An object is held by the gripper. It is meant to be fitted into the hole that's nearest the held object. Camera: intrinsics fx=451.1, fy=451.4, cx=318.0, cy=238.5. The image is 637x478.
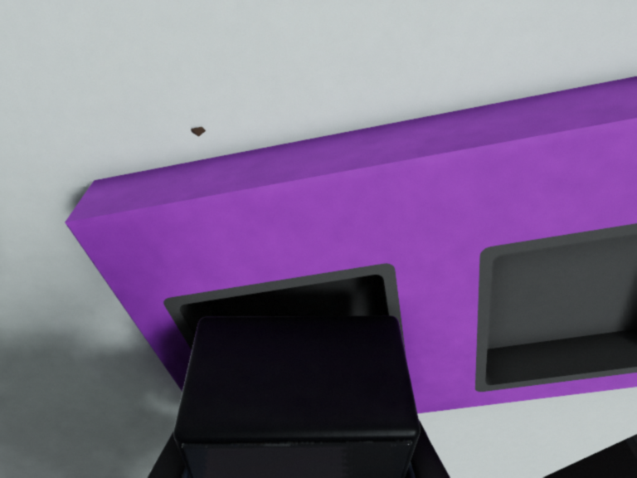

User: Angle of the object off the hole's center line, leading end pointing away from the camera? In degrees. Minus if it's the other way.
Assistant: -1
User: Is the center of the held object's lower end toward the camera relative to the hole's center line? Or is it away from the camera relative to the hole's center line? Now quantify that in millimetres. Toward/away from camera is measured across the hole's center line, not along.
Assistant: Away, 4.1 mm
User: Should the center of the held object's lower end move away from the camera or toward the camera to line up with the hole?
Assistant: Toward
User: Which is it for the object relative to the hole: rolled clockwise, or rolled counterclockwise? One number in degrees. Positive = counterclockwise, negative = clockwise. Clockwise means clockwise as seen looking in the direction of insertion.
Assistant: -12
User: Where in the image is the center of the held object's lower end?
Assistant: (299,372)
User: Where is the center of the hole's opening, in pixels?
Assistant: (301,356)
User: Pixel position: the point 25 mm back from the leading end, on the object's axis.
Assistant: (299,466)
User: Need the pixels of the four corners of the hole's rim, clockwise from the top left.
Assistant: (176,305), (382,273), (401,396), (241,416)
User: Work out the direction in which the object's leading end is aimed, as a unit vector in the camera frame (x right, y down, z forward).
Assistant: [-0.02, -0.65, 0.76]
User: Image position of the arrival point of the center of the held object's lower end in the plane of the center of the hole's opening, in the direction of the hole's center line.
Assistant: (299,365)
